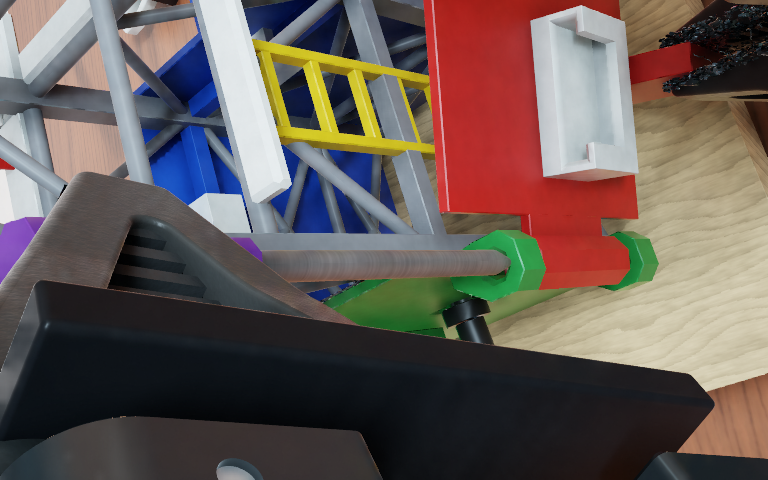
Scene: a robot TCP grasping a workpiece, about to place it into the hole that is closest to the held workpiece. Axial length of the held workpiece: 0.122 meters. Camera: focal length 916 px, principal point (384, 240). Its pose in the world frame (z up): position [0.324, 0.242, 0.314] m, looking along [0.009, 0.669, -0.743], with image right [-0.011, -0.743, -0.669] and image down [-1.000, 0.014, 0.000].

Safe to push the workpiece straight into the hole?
Not yet. Shift the workpiece 0.8 mm toward the bottom of the picture and 4.8 mm to the far side. Then push it straight in.
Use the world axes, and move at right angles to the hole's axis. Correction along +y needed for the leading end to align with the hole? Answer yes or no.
yes
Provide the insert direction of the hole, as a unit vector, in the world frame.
[0.00, 0.00, -1.00]
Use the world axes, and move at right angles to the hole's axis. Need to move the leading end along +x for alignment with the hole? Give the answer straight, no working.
no
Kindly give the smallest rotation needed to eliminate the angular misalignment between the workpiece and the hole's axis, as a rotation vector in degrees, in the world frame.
[1, 0, 0]
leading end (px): (507, 262)
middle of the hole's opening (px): (493, 266)
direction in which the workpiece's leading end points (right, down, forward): [0.68, 0.01, 0.73]
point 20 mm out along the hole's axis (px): (443, 268)
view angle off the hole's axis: 35°
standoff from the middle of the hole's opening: 0.9 mm
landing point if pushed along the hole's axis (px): (509, 262)
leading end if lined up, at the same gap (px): (491, 266)
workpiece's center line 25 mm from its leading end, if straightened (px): (443, 264)
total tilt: 1°
